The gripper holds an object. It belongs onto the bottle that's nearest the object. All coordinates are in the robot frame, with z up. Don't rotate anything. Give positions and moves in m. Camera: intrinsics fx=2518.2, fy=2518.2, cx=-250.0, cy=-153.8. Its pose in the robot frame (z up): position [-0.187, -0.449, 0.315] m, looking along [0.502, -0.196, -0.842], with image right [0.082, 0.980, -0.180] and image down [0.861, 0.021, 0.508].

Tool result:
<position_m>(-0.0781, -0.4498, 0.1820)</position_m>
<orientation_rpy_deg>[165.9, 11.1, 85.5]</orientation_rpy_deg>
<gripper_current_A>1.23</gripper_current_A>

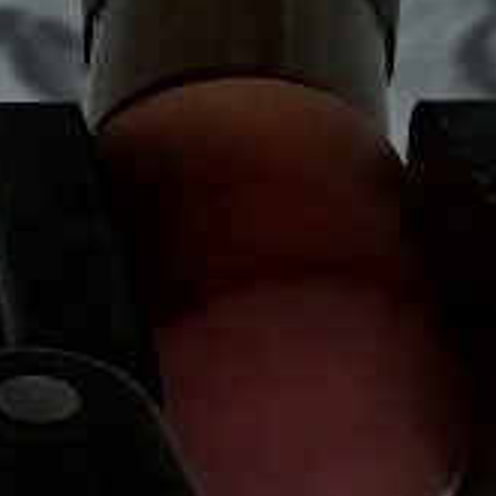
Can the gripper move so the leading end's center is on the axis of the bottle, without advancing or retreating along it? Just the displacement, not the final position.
(0.0001, 0.0004, 0.0000)
